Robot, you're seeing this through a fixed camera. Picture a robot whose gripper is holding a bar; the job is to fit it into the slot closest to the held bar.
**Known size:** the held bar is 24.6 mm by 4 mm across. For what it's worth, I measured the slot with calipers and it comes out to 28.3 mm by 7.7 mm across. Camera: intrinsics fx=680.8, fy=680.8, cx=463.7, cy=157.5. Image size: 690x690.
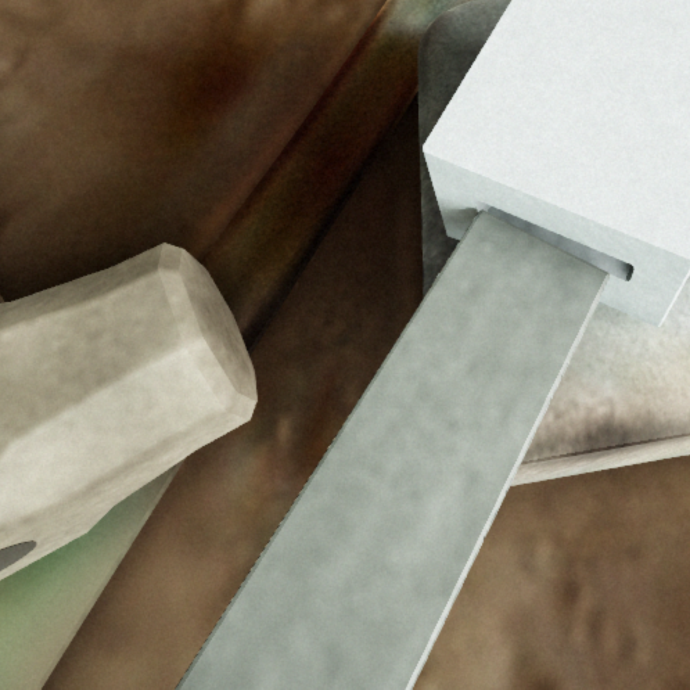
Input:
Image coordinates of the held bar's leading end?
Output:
[543, 244]
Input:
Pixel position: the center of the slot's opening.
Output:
[552, 240]
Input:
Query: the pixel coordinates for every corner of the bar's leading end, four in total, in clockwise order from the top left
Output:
[480, 206], [612, 272], [607, 282], [479, 217]
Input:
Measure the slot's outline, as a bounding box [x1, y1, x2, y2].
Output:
[475, 199, 635, 282]
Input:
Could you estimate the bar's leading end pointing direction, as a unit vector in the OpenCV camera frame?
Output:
[0.49, -0.72, 0.49]
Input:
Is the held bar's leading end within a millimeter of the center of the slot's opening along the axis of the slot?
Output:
yes
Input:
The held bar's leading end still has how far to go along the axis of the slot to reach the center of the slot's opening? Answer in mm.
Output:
0.7 mm
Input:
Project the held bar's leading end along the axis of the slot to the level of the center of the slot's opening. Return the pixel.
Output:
[545, 240]
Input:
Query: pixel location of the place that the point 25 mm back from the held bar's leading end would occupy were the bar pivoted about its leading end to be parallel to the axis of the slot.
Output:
[477, 379]
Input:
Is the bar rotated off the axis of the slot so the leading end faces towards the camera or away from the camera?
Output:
away
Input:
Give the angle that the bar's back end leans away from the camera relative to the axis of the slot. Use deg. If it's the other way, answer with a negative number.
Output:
-6
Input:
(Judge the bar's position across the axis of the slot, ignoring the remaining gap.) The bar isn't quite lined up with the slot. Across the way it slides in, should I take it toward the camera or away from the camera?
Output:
toward
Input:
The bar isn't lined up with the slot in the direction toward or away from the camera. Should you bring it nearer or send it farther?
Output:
Nearer
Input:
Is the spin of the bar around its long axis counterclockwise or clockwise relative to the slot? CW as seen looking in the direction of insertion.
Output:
clockwise
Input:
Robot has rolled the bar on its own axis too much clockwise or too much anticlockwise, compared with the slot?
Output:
clockwise
